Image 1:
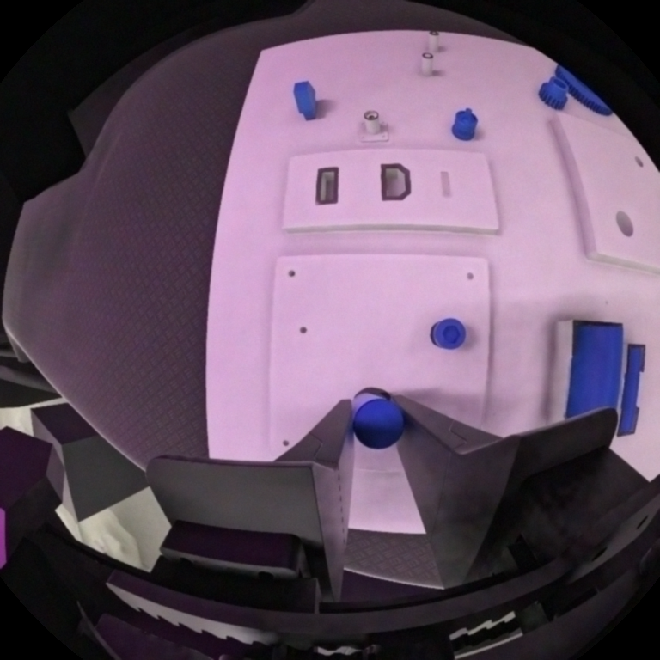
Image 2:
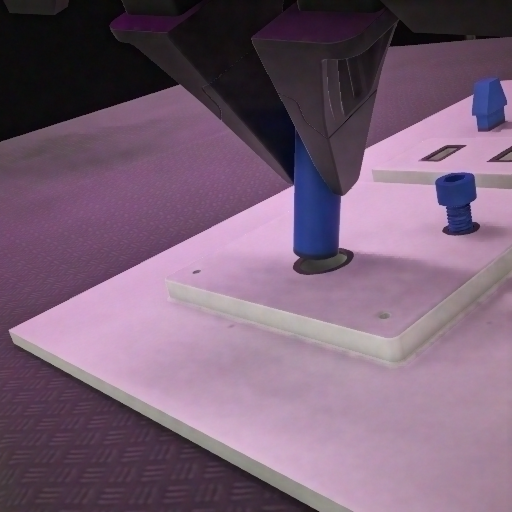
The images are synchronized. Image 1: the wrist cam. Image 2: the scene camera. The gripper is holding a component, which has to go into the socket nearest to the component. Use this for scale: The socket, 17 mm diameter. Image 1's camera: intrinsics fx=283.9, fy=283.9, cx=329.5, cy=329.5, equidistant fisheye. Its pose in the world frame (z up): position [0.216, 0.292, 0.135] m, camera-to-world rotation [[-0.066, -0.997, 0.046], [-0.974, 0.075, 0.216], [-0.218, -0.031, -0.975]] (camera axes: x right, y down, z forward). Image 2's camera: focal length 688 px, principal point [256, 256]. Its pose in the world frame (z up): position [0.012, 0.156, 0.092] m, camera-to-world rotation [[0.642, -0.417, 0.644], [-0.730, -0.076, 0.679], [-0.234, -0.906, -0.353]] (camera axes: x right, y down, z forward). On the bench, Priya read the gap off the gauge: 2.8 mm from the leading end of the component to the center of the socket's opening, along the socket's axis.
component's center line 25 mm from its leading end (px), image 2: [317, 184]

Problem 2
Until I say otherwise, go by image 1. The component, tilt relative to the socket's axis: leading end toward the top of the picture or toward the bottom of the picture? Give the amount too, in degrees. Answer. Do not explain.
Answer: down, 9 degrees

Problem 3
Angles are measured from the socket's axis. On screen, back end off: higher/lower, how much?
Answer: Higher, 9°
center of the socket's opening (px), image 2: [323, 260]
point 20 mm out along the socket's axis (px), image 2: [311, 208]
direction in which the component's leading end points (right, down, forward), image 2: [0.01, 0.93, 0.37]
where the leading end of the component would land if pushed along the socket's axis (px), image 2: [317, 259]
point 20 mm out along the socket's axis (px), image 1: [369, 421]
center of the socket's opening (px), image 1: [373, 409]
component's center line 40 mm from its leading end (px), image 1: [375, 420]
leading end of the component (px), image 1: [366, 409]

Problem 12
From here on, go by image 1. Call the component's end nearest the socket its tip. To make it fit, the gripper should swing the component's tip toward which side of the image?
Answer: Right
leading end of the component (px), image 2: [315, 252]
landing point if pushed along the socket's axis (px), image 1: [366, 408]
